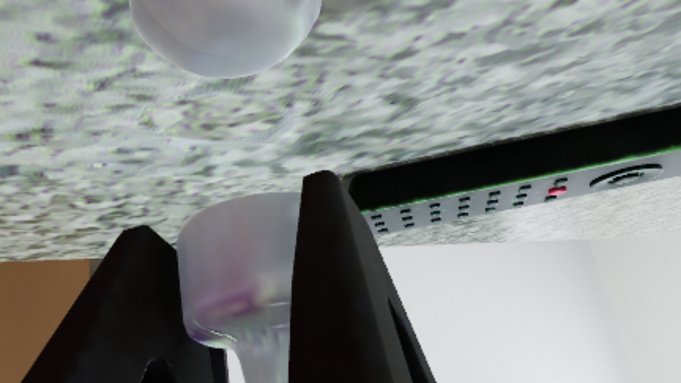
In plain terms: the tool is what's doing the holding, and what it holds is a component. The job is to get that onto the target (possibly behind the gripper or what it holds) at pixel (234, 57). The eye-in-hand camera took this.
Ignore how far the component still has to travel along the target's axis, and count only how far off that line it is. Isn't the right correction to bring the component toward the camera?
Yes
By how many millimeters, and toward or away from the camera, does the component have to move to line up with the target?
0.7 mm toward the camera.
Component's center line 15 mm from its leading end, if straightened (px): [277, 343]
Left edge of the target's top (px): [176, 64]
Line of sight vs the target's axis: 61.2 degrees
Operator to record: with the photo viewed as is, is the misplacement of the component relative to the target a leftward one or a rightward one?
Rightward
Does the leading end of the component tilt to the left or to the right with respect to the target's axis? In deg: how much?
Right, 0.2 degrees
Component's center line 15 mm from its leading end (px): [276, 341]
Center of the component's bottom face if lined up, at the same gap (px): [254, 225]
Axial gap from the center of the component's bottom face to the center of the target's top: 25.7 mm
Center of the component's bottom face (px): [262, 225]
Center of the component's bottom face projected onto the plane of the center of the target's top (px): [241, 59]
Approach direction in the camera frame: [-0.15, -0.90, 0.41]
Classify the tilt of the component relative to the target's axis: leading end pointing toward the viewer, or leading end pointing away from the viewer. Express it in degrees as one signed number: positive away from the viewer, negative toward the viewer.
+8.4
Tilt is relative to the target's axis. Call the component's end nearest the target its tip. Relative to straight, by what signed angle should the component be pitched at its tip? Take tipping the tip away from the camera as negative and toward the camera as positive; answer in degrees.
+8.4°
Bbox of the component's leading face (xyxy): [176, 187, 345, 256]
